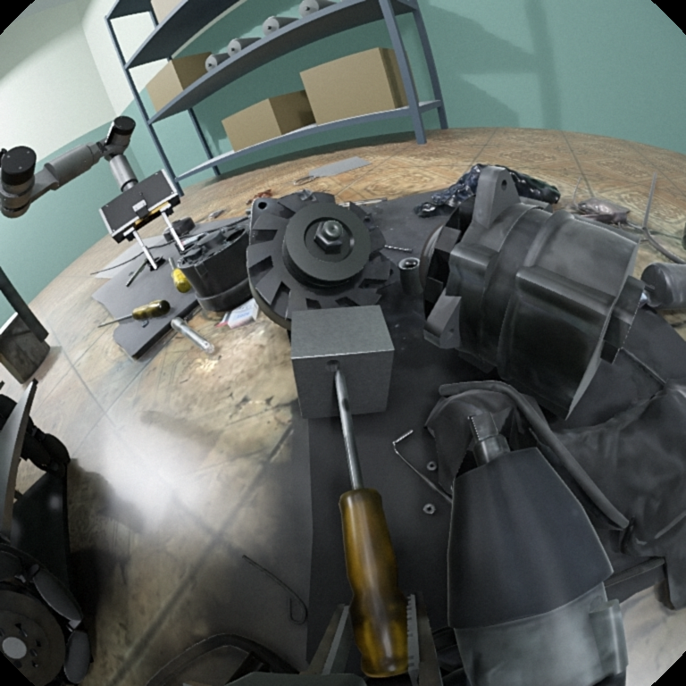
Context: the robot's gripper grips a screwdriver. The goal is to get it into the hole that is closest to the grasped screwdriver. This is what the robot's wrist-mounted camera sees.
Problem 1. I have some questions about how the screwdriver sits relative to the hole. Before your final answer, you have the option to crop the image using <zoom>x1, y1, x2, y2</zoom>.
<zoom>280, 330, 380, 430</zoom>
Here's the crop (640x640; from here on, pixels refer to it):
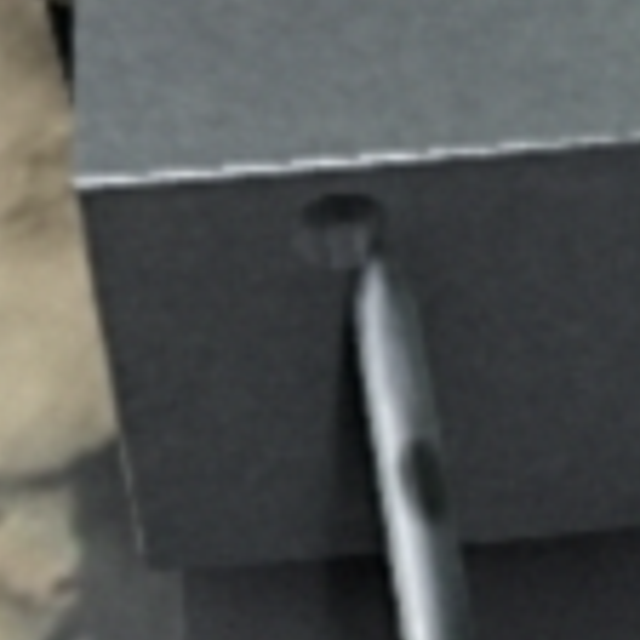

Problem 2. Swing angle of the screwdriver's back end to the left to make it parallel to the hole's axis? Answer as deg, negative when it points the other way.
1

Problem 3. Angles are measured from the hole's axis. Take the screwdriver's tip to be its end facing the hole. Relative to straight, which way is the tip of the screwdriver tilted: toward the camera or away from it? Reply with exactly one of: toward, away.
toward

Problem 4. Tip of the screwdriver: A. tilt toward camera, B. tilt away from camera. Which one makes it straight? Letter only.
B
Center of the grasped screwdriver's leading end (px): (374, 243)
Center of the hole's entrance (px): (342, 231)
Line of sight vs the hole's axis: 46°
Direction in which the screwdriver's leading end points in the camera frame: [-0.13, -0.70, 0.70]
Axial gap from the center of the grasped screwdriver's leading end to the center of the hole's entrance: 0.2 cm
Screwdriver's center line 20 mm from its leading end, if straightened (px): (394, 390)
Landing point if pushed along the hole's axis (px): (372, 229)
